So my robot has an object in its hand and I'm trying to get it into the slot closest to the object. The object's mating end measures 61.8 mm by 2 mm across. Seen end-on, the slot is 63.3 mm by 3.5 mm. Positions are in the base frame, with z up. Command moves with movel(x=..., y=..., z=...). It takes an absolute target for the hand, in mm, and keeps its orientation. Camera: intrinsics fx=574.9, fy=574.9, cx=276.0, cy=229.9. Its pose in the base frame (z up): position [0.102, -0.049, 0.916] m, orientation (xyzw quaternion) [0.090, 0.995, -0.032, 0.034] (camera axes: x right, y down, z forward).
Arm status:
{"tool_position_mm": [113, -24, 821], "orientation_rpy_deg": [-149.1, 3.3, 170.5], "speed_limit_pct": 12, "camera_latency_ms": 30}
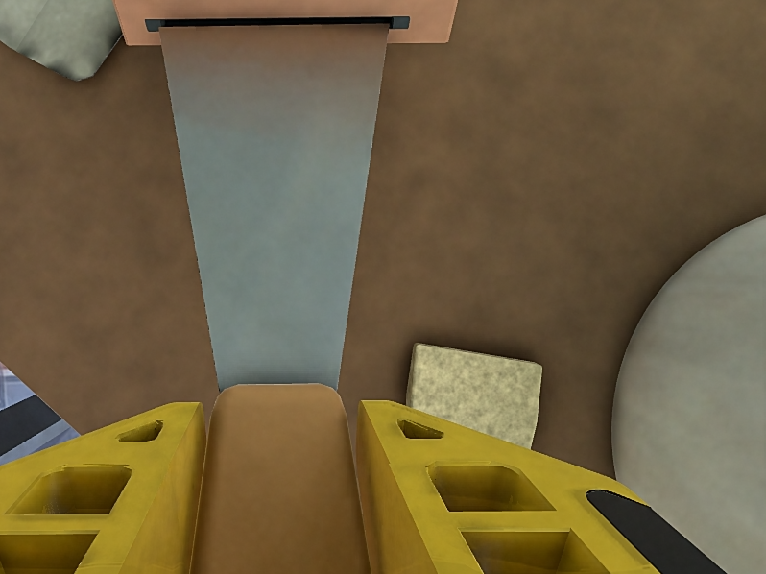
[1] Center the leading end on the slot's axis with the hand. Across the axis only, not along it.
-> movel(x=113, y=-24, z=821)
